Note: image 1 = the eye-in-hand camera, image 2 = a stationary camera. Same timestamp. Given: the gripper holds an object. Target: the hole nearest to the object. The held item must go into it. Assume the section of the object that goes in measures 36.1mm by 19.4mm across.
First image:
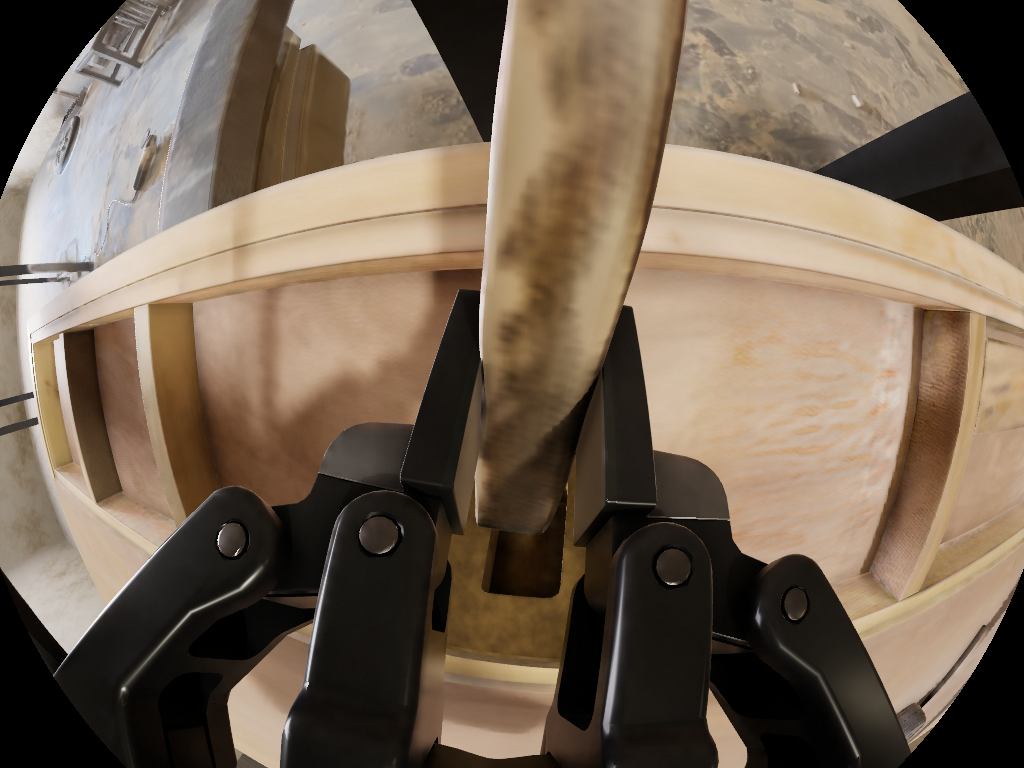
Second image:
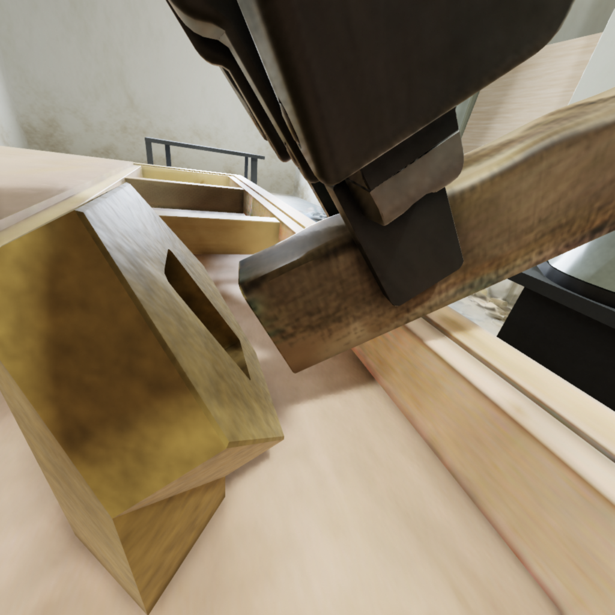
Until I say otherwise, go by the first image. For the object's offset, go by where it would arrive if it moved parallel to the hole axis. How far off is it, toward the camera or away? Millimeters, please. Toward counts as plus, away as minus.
-12.3 mm
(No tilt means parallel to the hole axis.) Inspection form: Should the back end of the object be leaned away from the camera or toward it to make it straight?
The back end should be leaned 2.1° away from the camera.
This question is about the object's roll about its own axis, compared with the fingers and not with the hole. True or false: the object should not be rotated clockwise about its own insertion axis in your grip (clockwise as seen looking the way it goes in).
True
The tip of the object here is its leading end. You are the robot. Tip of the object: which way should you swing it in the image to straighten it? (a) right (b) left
a
